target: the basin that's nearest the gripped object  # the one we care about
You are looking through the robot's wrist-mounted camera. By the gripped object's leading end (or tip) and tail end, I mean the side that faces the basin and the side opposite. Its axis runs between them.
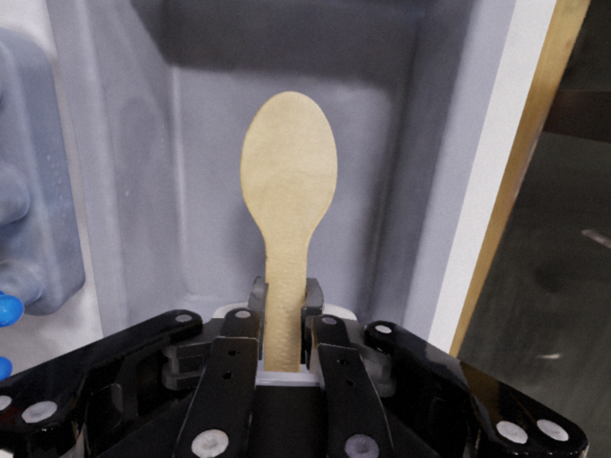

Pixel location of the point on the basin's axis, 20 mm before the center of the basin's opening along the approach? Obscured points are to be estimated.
(259, 221)
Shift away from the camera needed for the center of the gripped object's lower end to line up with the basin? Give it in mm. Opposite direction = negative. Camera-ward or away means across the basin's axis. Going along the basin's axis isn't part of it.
-21.7
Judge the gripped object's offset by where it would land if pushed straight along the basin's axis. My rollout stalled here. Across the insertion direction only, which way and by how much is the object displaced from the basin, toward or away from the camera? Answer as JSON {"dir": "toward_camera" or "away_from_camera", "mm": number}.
{"dir": "away_from_camera", "mm": 21.7}
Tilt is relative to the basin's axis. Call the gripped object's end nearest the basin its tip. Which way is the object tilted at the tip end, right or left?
Left
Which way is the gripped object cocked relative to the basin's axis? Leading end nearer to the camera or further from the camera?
further
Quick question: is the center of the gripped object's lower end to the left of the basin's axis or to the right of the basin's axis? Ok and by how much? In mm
right, 20.1 mm
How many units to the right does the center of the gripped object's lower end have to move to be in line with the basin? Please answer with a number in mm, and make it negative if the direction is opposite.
-20.1
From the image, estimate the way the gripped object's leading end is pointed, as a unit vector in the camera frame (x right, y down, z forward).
[-0.04, -0.20, 0.98]
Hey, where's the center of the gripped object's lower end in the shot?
(289, 276)
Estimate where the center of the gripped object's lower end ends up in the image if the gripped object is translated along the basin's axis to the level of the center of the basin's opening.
(293, 257)
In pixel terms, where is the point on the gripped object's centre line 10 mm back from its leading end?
(289, 284)
